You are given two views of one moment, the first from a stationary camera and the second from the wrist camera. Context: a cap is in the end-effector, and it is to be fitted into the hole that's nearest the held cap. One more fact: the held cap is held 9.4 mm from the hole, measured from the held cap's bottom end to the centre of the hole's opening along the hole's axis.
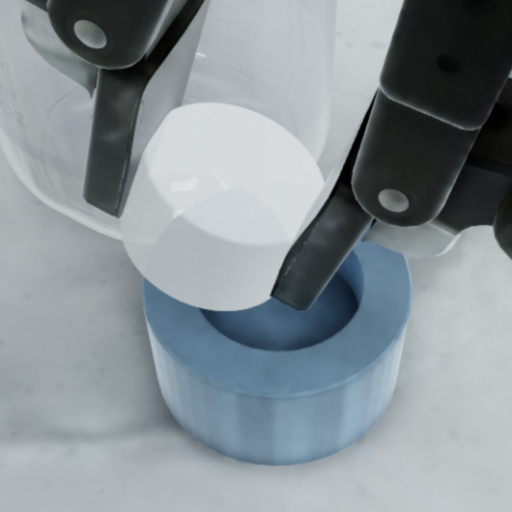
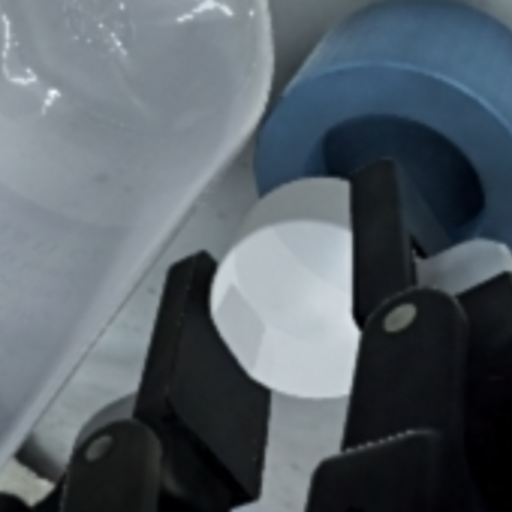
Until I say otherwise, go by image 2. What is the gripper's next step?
Tilt the cap's back end 5 degrees left and 18 degrees to the far side, pivoting on its leading end. Move the cap 4.9 mm right and 10.9 mm to the near side. Then push it straight in.
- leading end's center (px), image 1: (209, 238)
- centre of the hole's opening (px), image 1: (279, 279)
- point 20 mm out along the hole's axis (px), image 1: (279, 204)
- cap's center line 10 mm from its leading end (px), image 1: (225, 201)
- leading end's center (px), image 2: (324, 264)
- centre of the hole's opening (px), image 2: (392, 197)
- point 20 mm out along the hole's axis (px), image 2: (356, 273)
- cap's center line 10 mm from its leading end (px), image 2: (316, 290)
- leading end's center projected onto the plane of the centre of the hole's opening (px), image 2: (342, 230)
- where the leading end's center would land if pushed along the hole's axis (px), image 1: (212, 272)
